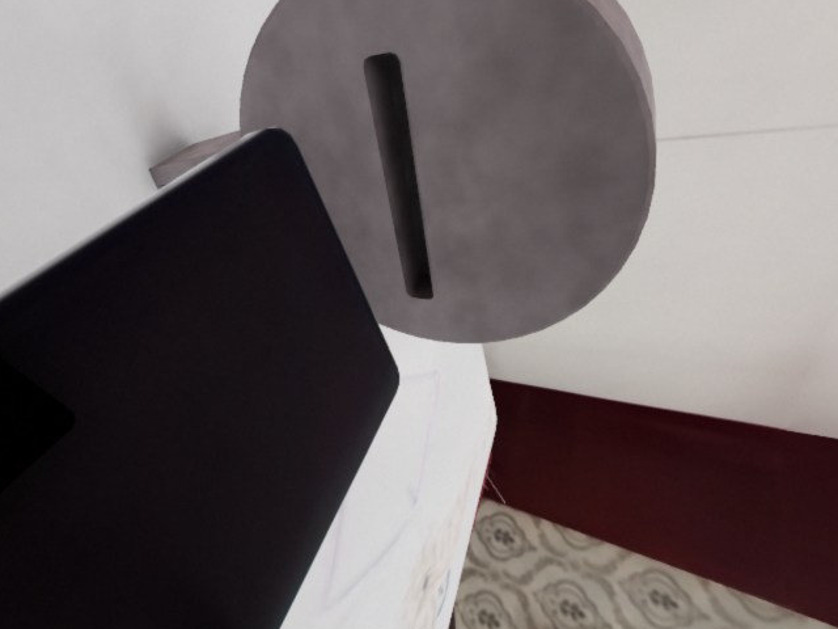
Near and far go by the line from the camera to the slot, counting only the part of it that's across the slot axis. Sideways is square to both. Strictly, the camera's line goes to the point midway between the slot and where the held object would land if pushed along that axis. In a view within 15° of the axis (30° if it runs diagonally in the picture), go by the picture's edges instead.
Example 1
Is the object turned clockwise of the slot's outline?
No.
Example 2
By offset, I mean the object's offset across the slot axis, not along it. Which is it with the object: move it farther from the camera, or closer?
Move it closer to the camera, 2.0 mm.
